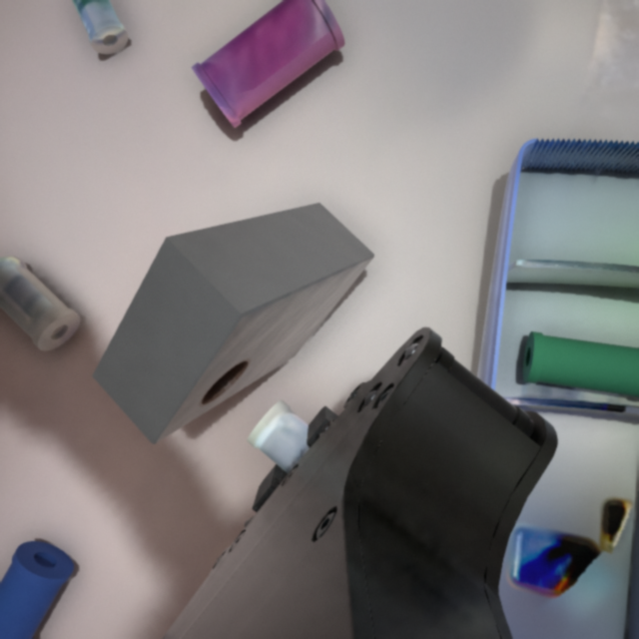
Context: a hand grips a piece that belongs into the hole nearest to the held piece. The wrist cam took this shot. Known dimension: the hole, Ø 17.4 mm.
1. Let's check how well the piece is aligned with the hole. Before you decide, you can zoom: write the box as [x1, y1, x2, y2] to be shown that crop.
[200, 320, 390, 510]
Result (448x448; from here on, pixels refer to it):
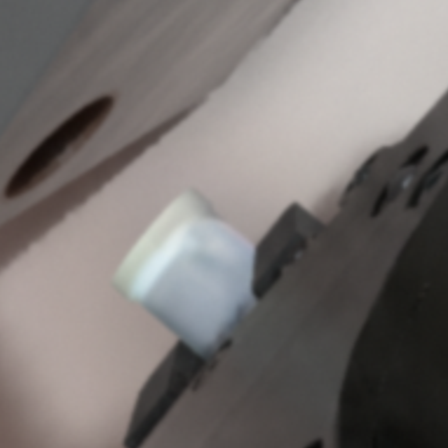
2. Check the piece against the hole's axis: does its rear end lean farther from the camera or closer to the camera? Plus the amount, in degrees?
0°
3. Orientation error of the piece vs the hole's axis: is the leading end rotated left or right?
Left
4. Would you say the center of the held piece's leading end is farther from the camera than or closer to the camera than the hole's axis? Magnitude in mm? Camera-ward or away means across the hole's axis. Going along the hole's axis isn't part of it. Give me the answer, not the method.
2 mm closer
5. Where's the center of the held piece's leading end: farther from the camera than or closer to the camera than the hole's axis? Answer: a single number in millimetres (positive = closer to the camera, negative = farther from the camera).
2
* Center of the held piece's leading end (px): (152, 236)
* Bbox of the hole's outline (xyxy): [4, 95, 114, 198]
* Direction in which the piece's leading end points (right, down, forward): [-0.77, -0.61, 0.16]
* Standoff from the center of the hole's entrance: 16 mm
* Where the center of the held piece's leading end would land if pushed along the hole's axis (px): (62, 140)
